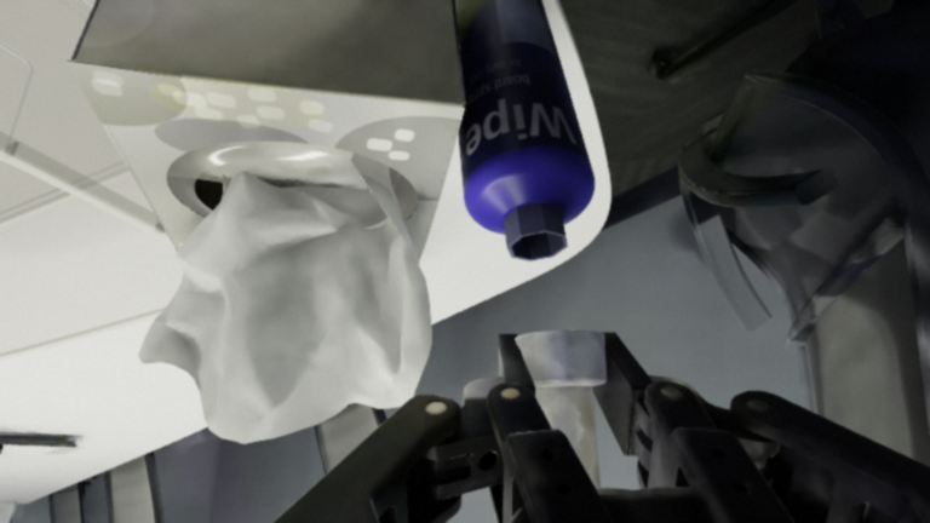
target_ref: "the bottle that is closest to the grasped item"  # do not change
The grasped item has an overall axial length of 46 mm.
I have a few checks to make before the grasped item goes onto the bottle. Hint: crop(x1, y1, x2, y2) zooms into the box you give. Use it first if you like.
crop(310, 130, 700, 520)
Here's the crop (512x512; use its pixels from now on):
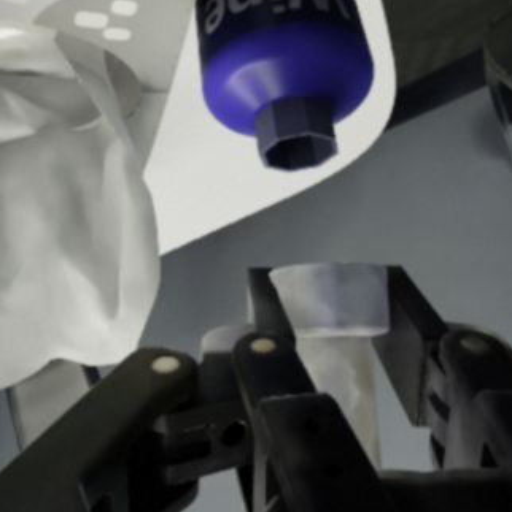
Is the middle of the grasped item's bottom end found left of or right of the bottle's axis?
Right
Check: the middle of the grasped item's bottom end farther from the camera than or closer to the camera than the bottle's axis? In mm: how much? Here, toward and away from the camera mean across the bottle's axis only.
Closer, 5.8 mm
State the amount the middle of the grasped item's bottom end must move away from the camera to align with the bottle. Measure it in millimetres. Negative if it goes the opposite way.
5.8
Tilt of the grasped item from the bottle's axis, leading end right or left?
Right
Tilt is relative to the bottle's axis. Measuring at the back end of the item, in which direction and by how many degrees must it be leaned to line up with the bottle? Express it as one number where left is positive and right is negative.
-5°
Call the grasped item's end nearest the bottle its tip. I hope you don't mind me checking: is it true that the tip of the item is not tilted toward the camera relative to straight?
No
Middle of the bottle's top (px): (298, 153)
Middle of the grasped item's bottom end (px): (326, 270)
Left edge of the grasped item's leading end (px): (268, 273)
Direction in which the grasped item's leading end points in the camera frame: [-0.02, -0.96, 0.28]
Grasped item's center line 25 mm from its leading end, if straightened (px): (344, 374)
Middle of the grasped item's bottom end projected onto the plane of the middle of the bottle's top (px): (304, 142)
